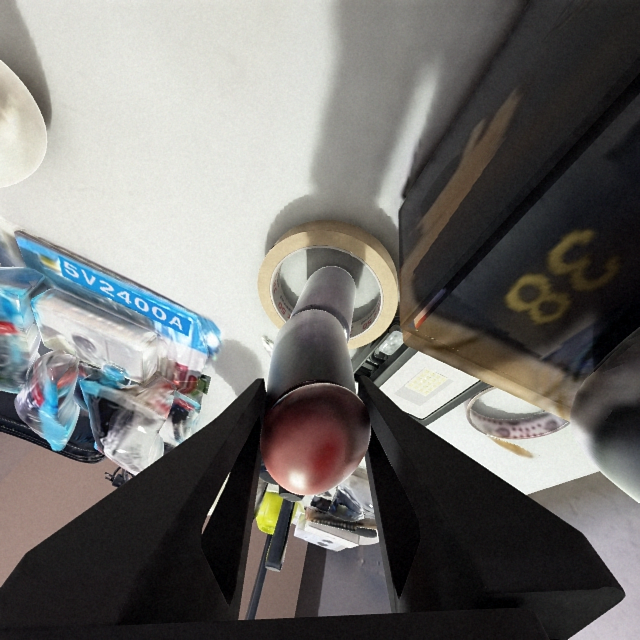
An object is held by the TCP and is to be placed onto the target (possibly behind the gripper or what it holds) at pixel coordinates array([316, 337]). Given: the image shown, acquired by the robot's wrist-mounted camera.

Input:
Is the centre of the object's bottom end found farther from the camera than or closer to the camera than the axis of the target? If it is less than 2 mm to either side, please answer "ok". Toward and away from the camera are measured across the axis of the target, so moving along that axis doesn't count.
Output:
closer
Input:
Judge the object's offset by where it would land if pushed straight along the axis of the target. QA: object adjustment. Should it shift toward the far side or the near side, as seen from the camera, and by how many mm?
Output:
Far side, 5.1 mm
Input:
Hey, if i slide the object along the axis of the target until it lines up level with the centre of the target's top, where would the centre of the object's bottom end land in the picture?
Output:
(315, 330)
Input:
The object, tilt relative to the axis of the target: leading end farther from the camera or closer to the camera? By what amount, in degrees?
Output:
farther, 19°
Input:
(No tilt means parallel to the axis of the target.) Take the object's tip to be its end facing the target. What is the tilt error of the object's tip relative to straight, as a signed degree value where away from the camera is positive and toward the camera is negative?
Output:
+19°
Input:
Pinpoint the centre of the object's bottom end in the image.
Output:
(309, 350)
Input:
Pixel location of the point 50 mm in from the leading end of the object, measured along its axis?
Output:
(310, 412)
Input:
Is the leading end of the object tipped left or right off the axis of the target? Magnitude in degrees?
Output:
left, 9°
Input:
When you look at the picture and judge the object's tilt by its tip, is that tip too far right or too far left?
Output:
The tip is too far left.
